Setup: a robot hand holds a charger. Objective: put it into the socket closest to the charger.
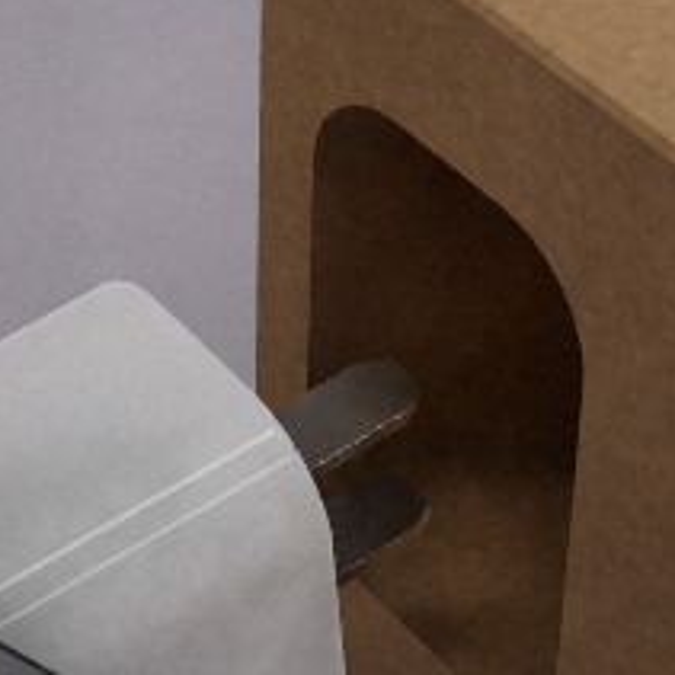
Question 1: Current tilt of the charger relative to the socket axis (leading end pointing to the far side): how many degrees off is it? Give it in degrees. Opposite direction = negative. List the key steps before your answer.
Leading end at (412, 436)
30 mm back along its center line: (64, 650)
If it were straight, that would be at (58, 608)
The difference has a component of 16.5 px to the far side
At about 5.48 px/mm, that's 16.5 / 5.48 = 3.0 mm
Its tail end leans asin(3.0 / 30) = 6° that way, so its leading end points to the near side
So: -6

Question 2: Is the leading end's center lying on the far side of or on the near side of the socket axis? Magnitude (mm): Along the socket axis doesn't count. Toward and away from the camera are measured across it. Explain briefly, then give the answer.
Leading end at (412, 436), socket at (434, 416)
Gap along the axis ≈ 1.2 mm
Pushed straight in, it lands at (425, 429)
Its miss has a component of 13.4 px to the far side
Scale that way ≈ 6.57 px/mm
Offset = 13.4 / 6.57 = 2.0 mm
So: 2.0 mm to the far side

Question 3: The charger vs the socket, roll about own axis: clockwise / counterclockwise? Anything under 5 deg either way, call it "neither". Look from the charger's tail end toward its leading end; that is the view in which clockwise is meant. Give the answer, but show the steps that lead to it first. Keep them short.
Across its leading end, its midline runs from (390, 415) to (434, 456)
Matched to the socket, that would run from (390, 416) to (434, 455)
So it's rolled about 2° clockwise
So: neither

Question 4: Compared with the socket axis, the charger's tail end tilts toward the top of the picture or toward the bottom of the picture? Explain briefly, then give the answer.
Leading end at (412, 436)
30 mm back along its center line: (64, 650)
If it were straight, that would be at (58, 608)
The difference has a component of 41.0 px toward the bottom of the picture
At about 14.68 px/mm, that's 41.0 / 14.68 = 2.8 mm
Its tail end leans asin(2.8 / 30) = 5° that way, so its leading end points toward the top of the picture
So: Down

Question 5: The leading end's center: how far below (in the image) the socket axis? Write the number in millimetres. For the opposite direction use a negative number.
+0.6

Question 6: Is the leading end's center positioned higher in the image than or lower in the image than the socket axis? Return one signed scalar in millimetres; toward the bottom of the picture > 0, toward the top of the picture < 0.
+0.6

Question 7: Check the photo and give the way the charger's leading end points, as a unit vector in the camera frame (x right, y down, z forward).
[0.74, -0.43, 0.51]

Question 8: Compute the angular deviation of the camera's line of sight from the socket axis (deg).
61

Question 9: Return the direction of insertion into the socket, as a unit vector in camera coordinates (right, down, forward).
[0.74, -0.32, 0.59]
